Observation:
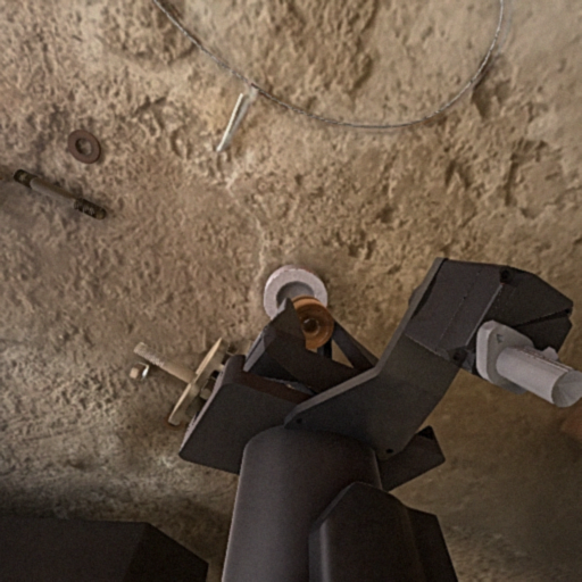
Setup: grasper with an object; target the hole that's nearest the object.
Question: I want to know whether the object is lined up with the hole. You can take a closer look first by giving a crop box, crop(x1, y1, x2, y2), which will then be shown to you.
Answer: crop(240, 250, 360, 370)
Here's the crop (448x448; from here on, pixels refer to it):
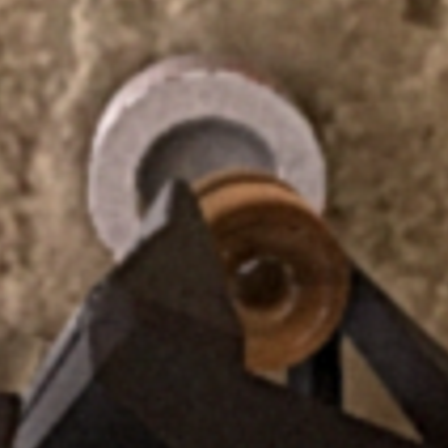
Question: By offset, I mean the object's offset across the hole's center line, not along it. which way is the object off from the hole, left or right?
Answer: right
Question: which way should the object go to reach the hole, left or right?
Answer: left
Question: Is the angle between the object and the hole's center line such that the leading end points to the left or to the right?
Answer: left
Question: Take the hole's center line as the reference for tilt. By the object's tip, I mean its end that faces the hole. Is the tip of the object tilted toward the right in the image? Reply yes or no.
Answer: no
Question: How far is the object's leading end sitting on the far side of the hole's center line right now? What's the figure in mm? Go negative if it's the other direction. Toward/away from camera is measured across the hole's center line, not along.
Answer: +4
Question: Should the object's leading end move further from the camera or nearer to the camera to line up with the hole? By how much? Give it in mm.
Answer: 4 mm nearer
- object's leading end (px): (236, 244)
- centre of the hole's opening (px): (208, 189)
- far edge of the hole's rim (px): (222, 258)
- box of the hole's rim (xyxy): [132, 116, 283, 259]
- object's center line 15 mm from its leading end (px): (250, 269)
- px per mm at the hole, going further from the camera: 4.1
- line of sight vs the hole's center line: 20 degrees
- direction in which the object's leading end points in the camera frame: [-0.14, -0.23, 0.96]
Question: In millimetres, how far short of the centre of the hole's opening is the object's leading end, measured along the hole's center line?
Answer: Can't tell exactly at this size: roughly 18 to 42 mm. A closer look would settle it.
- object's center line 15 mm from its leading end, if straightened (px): (243, 275)
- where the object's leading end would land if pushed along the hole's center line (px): (226, 202)
